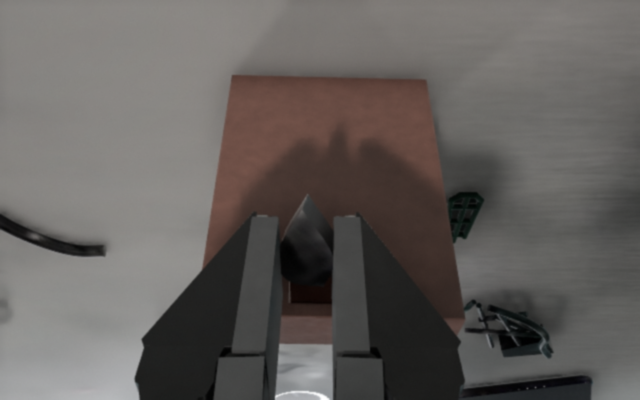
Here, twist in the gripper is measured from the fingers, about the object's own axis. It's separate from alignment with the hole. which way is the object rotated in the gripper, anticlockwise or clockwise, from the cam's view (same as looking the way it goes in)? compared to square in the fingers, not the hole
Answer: clockwise
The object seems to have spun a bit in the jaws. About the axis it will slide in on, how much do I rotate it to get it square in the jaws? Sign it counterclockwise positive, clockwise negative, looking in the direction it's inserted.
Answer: 11°
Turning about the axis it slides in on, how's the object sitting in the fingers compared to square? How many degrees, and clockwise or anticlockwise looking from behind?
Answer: 11 degrees clockwise
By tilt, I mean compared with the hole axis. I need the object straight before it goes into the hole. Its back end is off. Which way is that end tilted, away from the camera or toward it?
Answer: Away from the camera.
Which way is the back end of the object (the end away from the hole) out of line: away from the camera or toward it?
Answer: Away from the camera
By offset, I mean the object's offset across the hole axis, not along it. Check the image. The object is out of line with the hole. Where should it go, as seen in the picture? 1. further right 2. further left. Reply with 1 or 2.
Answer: 1
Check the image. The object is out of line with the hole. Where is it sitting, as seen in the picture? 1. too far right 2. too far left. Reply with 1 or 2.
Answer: 2
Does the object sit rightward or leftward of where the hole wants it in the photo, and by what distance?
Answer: Leftward, 4 mm
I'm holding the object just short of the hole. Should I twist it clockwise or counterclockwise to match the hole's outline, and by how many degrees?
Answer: Counterclockwise, 12 degrees.
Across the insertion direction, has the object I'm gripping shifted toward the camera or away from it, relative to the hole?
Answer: It has shifted toward the camera.
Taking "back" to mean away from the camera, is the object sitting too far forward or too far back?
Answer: too far forward
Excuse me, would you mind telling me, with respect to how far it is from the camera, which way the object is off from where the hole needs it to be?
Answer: Too near the camera
